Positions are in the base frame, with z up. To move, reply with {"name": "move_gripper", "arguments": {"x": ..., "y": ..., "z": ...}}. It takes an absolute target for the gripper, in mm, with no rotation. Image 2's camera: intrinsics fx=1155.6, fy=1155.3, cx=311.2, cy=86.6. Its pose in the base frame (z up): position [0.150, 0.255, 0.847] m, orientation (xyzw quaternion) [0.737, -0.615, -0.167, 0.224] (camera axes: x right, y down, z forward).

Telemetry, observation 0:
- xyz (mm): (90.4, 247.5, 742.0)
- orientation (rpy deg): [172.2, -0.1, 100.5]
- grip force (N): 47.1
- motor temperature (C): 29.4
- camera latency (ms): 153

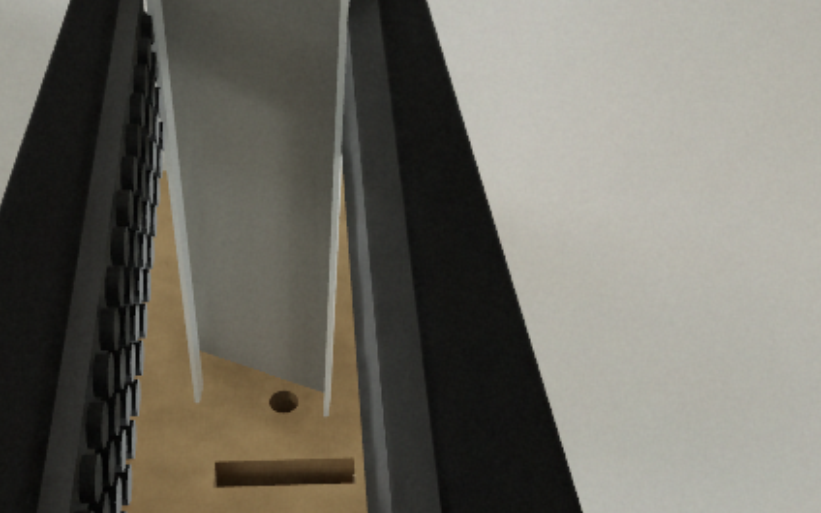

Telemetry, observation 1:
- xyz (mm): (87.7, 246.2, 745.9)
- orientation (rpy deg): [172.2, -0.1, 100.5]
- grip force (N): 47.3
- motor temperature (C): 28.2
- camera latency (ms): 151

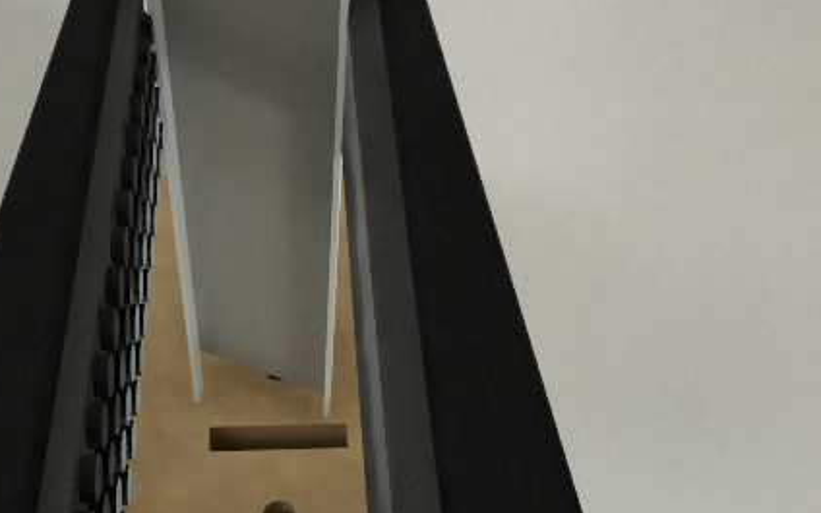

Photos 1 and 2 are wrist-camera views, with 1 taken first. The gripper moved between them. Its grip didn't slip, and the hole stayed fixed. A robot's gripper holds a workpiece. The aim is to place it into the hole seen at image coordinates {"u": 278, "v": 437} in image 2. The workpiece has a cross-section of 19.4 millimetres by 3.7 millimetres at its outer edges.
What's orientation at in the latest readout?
[172.2, -0.1, 100.5]
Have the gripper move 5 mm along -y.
{"name": "move_gripper", "arguments": {"x": 87.7, "y": 241.2, "z": 745.9}}
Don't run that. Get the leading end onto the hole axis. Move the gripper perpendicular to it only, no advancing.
{"name": "move_gripper", "arguments": {"x": 88.1, "y": 244.1, "z": 749.0}}
